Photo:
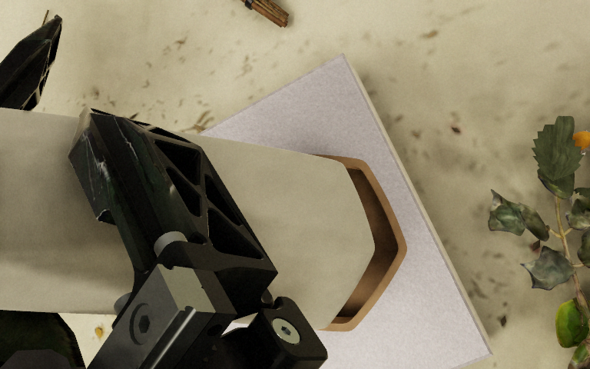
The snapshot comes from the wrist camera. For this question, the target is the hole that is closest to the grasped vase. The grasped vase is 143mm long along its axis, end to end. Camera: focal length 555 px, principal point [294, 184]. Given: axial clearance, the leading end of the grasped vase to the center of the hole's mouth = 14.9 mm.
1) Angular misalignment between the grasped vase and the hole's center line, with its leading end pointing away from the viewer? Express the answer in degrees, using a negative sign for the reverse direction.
-21

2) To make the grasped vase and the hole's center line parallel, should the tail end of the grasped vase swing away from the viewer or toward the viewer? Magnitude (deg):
Toward, 21°

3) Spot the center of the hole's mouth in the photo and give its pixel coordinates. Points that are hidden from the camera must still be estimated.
[310, 240]

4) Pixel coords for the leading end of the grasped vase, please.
[299, 240]

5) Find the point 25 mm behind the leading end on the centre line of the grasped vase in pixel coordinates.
[259, 236]

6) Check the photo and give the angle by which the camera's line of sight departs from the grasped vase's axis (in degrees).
38°

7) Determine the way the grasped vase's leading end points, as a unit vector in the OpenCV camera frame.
[0.62, 0.15, 0.77]

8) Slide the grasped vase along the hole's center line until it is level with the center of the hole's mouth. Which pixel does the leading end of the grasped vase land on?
[308, 239]
